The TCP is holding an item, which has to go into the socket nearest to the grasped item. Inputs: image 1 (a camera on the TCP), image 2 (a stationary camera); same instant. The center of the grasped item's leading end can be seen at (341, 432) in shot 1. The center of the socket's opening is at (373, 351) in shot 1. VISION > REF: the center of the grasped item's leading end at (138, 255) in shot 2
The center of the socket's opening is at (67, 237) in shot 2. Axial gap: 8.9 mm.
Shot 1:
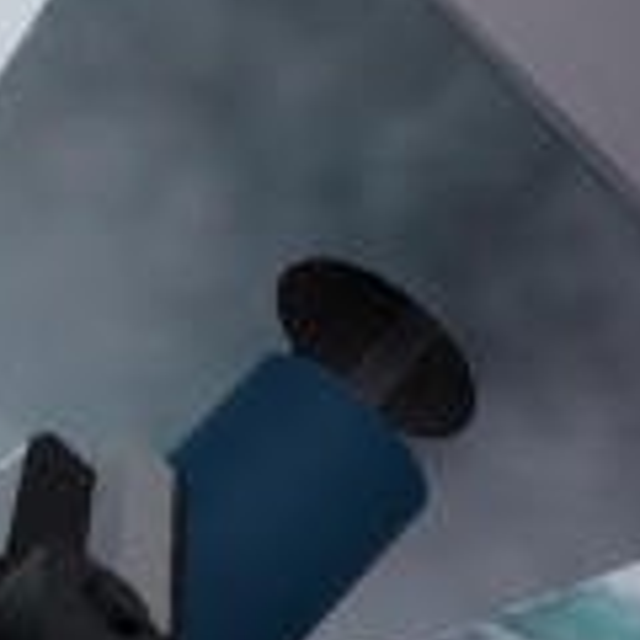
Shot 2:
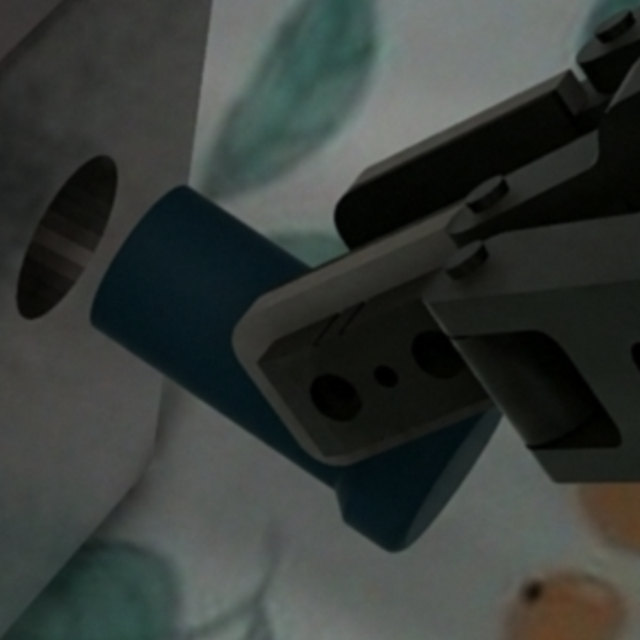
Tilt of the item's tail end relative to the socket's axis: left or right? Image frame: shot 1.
Left
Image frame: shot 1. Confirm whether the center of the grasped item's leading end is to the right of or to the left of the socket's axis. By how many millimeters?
Right, 2.7 mm
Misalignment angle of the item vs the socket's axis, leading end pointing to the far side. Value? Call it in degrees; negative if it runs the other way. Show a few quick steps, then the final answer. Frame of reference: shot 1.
If it were straight, the item would be seen about 62° from end-on
It's seen about 69° from end-on
Its tail end leans 69 - 62 = 7° to the far side, so its leading end points to the near side
Answer: -7
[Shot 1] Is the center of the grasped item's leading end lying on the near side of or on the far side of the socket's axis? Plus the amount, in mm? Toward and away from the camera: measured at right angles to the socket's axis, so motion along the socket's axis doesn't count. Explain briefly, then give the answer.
Shot 1: leading end at (341, 432), socket at (373, 351)
Shot 2: leading end at (138, 255), socket at (67, 237)
Let g be the gap along the axis, d the offset away from shot 1's camera, and s the offset to the right in shot 1
s ≈ 2.7 mm
In shot 1 it looks 7.7 mm out along the axis: 0.86 g + 0.51 d = 7.7
In shot 2 it looks -2.2 mm across the axis (down is positive): 0.53 d - 0.85 s = -2.2
Solving: g = 8.8 mm, d = 0.2 mm
Answer: Far side, 0.2 mm
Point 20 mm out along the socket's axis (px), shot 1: (251, 494)
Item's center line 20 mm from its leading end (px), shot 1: (203, 582)
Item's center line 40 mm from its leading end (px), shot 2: (401, 431)
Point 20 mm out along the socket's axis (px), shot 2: (201, 308)
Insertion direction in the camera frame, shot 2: [-0.84, -0.45, 0.29]
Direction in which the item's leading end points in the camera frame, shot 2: [-0.81, -0.55, 0.20]
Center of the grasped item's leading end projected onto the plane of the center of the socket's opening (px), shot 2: (79, 224)
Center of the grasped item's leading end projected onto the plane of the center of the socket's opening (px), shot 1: (394, 369)
